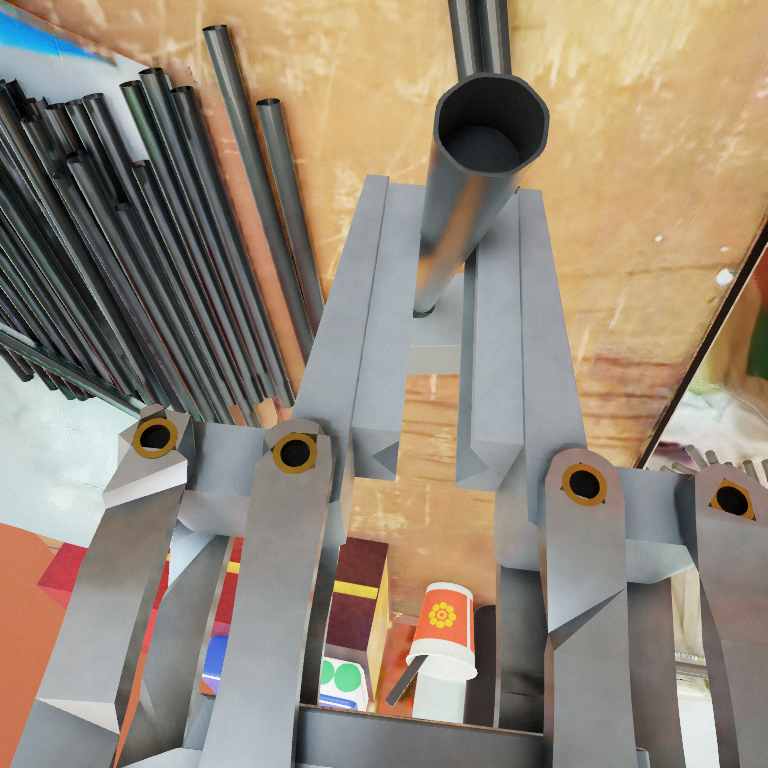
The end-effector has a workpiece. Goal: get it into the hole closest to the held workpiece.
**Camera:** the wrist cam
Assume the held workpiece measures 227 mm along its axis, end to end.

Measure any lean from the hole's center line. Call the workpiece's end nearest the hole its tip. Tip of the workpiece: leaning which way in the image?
Left

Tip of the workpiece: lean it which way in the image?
Right

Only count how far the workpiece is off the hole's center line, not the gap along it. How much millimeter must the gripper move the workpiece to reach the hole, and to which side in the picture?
2 mm to the left

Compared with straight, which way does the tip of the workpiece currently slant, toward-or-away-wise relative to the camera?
Away from the camera
